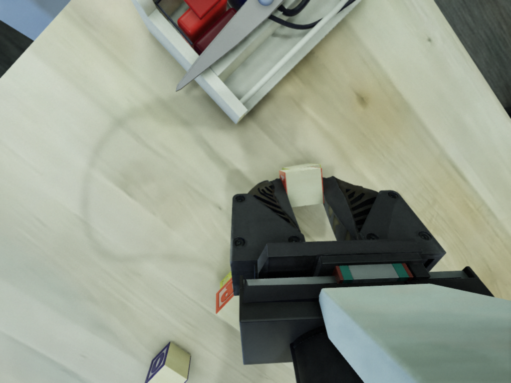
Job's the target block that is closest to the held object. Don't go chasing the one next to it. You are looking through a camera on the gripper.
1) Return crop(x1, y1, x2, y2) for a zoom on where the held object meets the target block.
crop(240, 120, 340, 220)
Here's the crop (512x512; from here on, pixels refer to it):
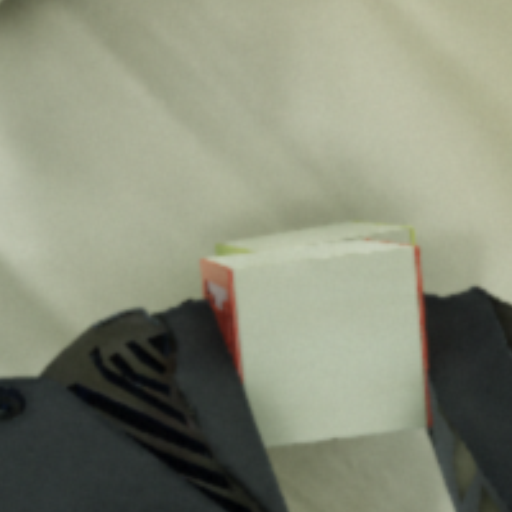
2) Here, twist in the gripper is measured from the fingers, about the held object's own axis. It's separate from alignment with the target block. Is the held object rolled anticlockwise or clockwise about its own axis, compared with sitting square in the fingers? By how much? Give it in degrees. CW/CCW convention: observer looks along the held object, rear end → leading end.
6° anticlockwise
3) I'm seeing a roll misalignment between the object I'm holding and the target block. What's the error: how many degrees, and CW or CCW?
2° CW
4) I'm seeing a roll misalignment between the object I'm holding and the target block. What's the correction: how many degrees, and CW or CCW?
2° CCW
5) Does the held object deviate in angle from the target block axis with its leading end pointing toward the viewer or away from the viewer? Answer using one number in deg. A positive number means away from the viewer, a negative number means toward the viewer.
6
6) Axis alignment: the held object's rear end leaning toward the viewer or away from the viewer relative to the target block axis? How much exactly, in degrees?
6° toward
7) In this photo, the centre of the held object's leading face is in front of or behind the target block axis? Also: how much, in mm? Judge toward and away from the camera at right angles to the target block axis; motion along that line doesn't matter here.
10 mm in front
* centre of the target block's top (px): (345, 317)
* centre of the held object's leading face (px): (289, 328)
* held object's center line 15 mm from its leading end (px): (310, 338)
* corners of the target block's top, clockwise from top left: (256, 252), (414, 225), (429, 379), (275, 408)
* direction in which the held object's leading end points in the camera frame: [-0.05, -0.14, 0.99]
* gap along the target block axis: 3 mm
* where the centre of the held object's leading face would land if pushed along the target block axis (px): (284, 326)
